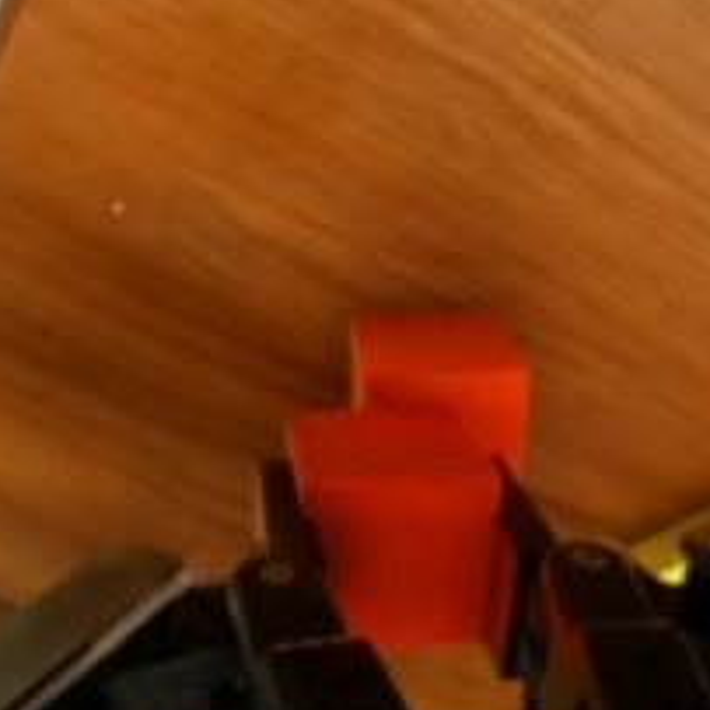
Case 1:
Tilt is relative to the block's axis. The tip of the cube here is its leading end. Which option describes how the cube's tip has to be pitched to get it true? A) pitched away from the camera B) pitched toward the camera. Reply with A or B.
B
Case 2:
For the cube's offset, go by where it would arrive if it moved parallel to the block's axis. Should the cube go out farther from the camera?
No
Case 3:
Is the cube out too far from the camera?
Yes
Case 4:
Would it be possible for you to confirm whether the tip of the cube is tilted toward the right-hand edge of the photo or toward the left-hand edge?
It is tilted toward the left-hand edge.
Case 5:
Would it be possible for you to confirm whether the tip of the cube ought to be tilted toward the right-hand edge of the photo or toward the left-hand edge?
It ought to be tilted toward the right-hand edge.
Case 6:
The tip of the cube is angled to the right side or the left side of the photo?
It is angled to the left side.
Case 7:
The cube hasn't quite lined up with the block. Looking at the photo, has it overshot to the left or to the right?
It has overshot to the left.
